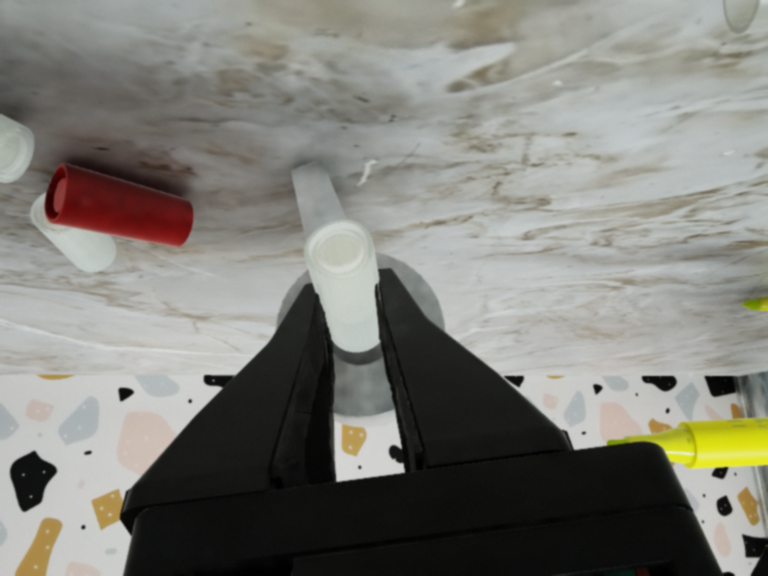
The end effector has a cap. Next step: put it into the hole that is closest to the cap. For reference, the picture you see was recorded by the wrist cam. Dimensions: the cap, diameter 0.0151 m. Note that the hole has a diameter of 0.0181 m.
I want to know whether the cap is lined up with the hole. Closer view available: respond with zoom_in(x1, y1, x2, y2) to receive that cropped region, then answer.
zoom_in(250, 200, 440, 390)
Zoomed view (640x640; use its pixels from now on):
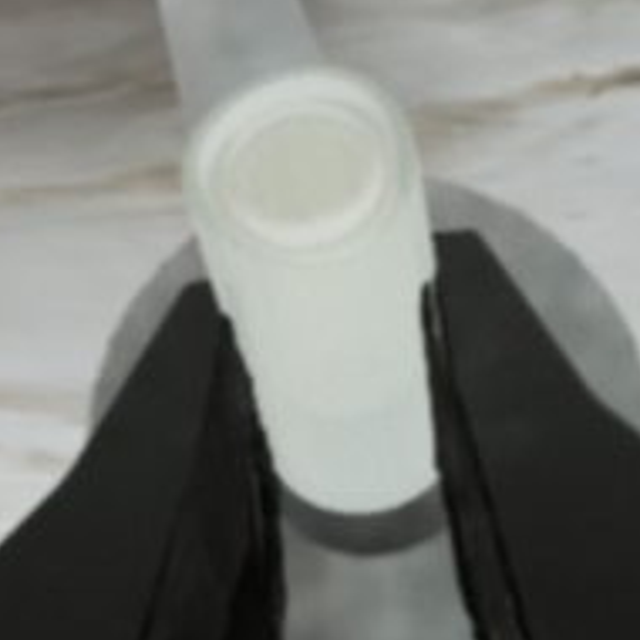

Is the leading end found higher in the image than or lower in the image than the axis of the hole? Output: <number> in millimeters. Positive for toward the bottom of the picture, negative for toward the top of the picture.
0.1

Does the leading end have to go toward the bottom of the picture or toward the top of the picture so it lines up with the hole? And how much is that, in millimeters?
0.1 mm up

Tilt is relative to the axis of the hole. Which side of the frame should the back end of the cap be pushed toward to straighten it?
Right

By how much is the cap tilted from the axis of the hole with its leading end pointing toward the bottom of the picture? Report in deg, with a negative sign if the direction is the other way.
14

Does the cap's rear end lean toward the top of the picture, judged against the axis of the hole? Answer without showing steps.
Yes
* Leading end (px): (362, 423)
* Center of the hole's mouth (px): (370, 442)
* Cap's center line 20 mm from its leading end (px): (331, 291)
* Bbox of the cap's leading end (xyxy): [264, 336, 460, 514]

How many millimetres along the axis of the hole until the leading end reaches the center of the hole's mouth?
Unclear when looking along the axis: probably 0 to 15 mm. A look from the side would settle it.
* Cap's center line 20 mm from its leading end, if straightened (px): (347, 358)
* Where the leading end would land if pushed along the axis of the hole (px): (367, 444)
